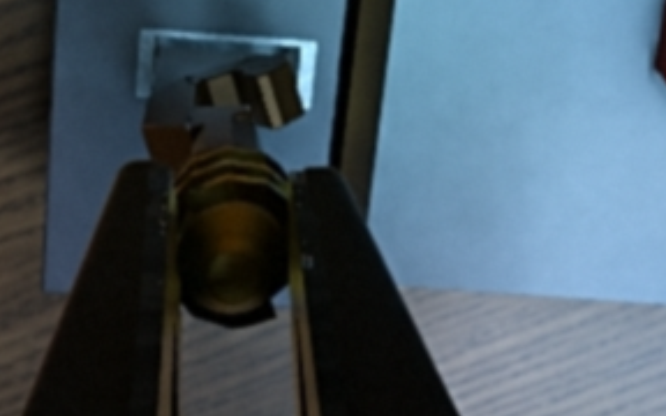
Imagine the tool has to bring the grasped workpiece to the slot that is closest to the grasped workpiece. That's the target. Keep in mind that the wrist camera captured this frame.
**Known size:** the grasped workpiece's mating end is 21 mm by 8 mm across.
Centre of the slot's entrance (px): (226, 69)
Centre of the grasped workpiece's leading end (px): (225, 91)
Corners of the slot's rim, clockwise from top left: (154, 35), (301, 46), (296, 102), (150, 92)
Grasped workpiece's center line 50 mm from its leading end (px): (229, 191)
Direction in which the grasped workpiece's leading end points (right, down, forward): [-0.04, -0.11, 0.99]
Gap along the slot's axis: 1 mm
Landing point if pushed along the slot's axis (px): (225, 88)
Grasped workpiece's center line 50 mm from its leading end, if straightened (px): (227, 252)
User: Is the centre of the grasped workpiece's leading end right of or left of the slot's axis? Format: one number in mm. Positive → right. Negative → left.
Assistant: 0
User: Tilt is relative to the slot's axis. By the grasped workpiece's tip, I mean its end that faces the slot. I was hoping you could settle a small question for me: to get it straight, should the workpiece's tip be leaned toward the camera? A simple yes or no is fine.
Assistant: Yes
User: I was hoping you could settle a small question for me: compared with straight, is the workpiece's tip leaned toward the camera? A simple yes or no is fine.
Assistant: No
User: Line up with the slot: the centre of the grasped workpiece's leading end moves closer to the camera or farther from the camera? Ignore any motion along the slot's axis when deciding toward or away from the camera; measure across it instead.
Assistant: Closer
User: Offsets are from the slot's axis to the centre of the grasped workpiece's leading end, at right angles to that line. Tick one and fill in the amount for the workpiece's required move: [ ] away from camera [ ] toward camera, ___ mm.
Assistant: Toward camera, 3 mm
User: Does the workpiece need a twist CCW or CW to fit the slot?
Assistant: It needs a 22° twist CW.
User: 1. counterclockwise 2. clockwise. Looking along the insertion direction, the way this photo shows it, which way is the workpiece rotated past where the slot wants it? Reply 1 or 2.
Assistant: 1
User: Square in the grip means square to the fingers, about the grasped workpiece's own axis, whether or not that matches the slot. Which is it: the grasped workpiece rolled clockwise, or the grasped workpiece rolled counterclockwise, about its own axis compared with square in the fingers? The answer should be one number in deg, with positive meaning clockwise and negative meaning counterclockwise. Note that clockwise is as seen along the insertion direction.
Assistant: -15
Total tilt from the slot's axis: 8°
